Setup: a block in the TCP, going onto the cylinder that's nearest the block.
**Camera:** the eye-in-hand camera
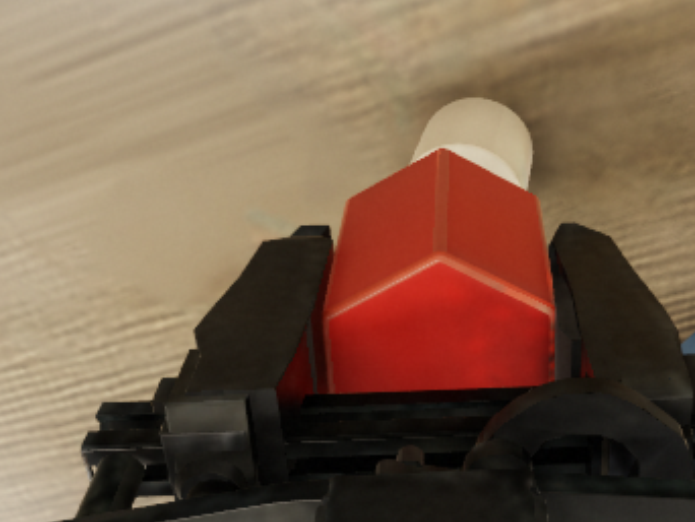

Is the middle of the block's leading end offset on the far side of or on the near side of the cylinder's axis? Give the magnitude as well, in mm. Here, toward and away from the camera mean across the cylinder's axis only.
Near side, 4 mm

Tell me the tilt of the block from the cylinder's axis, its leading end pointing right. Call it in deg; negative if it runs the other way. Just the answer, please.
-8

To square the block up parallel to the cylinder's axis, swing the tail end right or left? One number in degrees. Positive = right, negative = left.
-8

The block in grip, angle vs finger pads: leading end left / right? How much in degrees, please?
0°

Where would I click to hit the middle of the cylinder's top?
(461, 201)

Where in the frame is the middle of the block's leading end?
(444, 244)

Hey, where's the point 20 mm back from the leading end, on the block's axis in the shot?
(443, 301)

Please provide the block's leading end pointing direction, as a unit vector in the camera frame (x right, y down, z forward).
[-0.06, -0.47, 0.88]

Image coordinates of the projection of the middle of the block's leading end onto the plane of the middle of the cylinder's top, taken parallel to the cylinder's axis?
(462, 186)

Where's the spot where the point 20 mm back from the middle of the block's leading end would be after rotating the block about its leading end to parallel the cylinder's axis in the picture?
(428, 298)

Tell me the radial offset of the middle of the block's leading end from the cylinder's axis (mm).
4 mm
